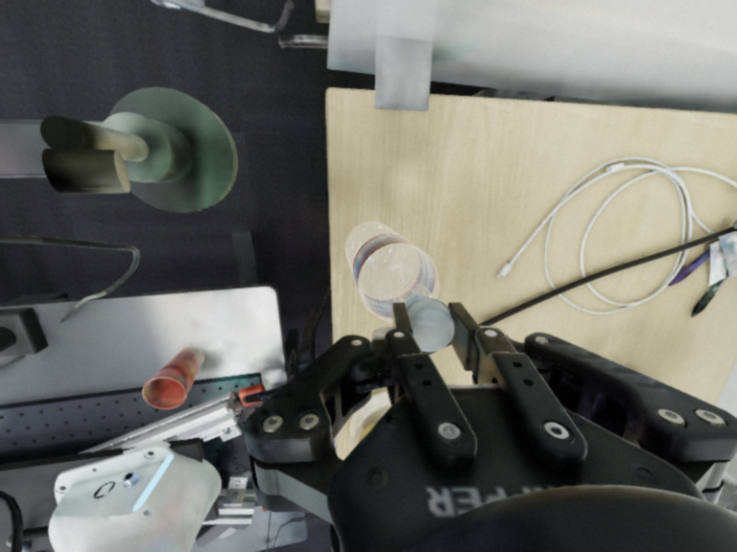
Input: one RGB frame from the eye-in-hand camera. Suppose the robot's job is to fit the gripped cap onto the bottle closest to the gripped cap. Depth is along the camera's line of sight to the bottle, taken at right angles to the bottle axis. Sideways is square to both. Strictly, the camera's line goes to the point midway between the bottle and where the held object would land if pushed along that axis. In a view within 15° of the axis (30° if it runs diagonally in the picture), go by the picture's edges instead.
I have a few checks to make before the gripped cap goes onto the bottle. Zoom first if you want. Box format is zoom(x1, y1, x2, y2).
zoom(370, 260, 470, 360)
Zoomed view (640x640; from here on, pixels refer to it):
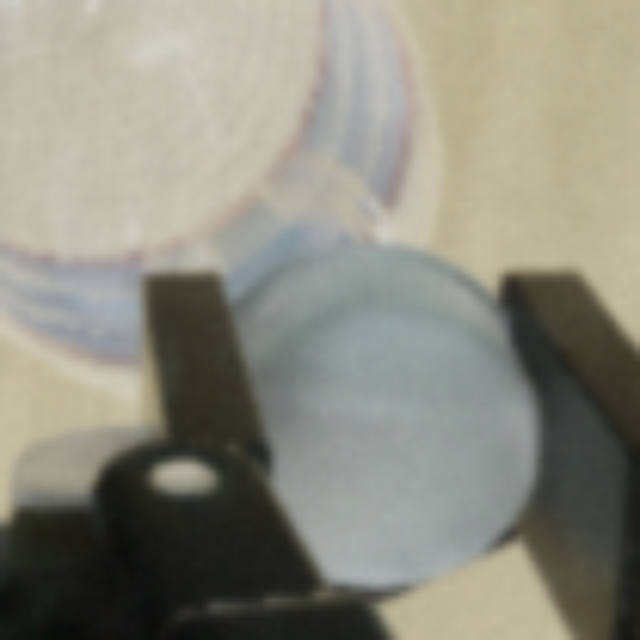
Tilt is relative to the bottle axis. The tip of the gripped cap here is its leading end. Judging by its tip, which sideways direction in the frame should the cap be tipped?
Left
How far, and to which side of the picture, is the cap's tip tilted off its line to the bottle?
7.7° to the right
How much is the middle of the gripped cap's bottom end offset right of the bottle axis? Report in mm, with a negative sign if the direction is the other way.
-0.4
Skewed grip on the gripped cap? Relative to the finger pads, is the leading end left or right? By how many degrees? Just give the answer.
0.6° right
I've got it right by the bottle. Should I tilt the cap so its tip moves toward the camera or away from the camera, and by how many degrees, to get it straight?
Tip toward the camera, 6.3°
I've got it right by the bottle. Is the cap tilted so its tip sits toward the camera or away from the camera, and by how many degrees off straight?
Tip away from the camera, 6.3°
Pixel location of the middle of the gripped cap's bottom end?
[359, 389]
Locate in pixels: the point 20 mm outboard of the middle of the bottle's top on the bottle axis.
[374, 401]
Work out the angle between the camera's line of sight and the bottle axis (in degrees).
30.7
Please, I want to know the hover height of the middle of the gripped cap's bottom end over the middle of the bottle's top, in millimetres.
17.3
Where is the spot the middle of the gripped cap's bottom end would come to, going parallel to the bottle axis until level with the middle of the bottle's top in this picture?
[299, 310]
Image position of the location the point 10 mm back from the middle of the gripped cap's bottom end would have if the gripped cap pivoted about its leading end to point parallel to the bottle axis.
[400, 442]
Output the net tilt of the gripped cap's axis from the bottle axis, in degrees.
9.9
